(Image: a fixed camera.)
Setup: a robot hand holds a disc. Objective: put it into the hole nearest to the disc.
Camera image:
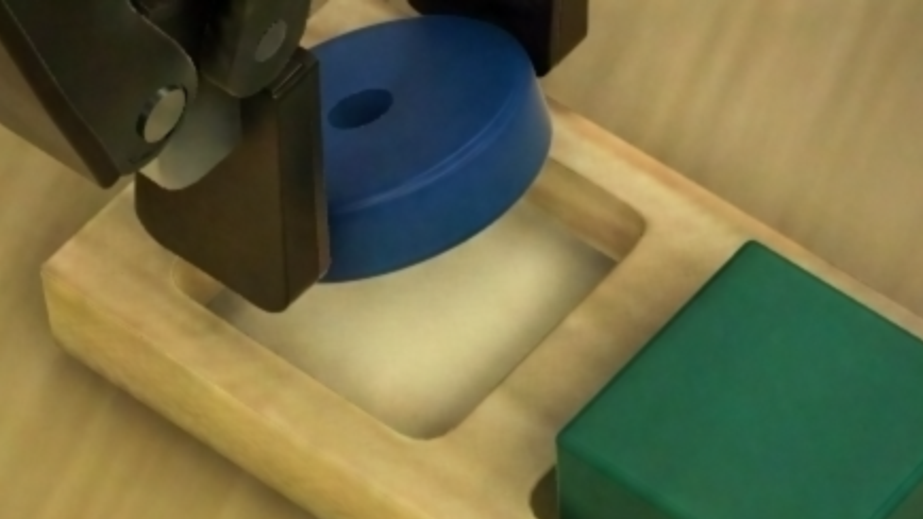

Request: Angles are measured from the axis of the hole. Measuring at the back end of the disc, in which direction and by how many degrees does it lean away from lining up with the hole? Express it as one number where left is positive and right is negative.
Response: +14.3°
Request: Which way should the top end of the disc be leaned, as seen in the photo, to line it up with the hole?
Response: Right
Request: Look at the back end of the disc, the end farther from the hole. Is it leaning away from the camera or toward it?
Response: Away
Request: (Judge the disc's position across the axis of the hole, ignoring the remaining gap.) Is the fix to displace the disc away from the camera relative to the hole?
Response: Yes
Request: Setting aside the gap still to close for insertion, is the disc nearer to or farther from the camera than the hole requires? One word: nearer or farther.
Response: nearer
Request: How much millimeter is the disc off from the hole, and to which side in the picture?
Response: 1.3 mm to the left
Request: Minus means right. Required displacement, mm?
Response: -1.3 mm
